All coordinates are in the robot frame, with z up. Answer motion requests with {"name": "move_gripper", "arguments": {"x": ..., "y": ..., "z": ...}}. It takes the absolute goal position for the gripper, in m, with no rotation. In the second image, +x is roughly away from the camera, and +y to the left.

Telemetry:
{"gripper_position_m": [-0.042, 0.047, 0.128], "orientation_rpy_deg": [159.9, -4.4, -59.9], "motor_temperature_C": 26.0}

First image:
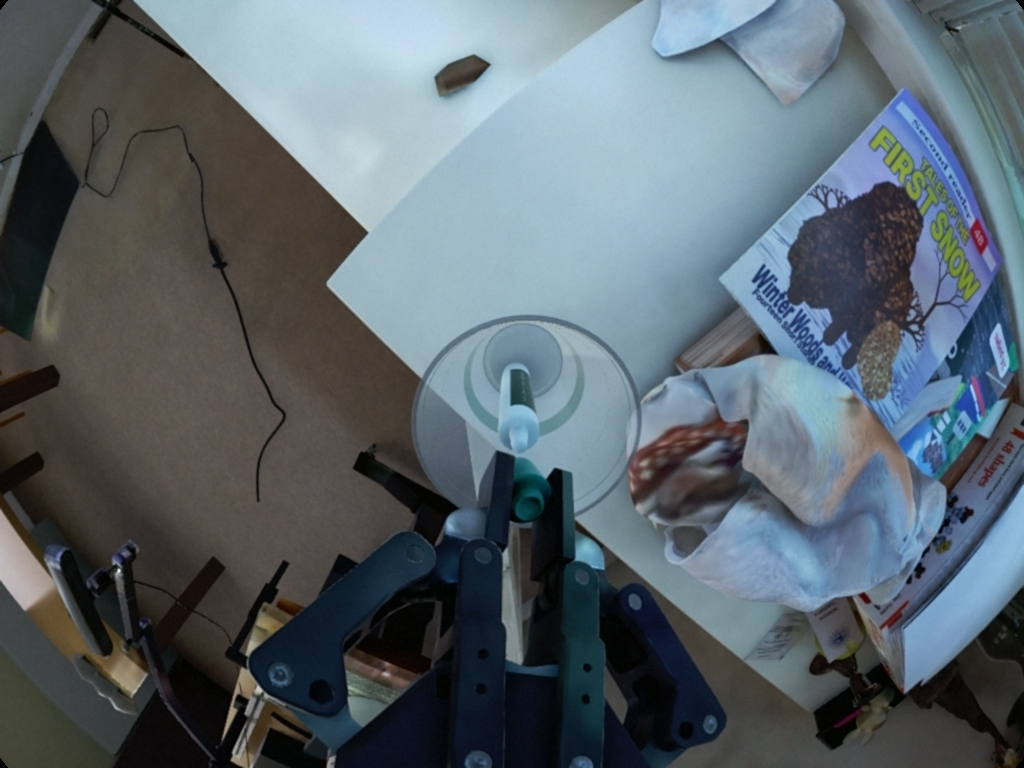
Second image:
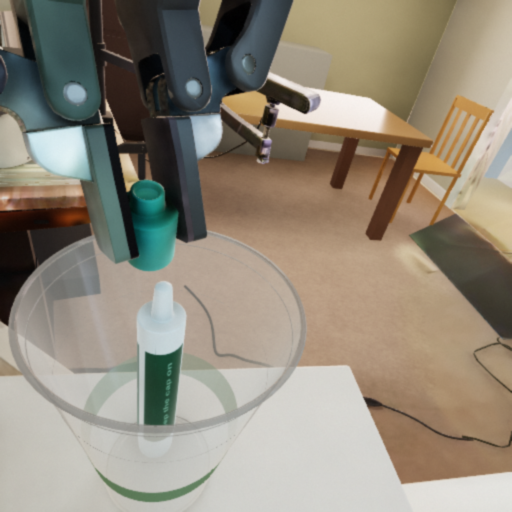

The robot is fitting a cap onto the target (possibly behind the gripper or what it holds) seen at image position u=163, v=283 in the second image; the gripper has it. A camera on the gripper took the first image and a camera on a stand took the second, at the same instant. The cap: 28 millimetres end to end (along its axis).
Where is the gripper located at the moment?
[-0.042, 0.047, 0.128]
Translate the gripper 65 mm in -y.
{"name": "move_gripper", "arguments": {"x": -0.042, "y": -0.018, "z": 0.128}}
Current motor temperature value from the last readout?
26.0 C
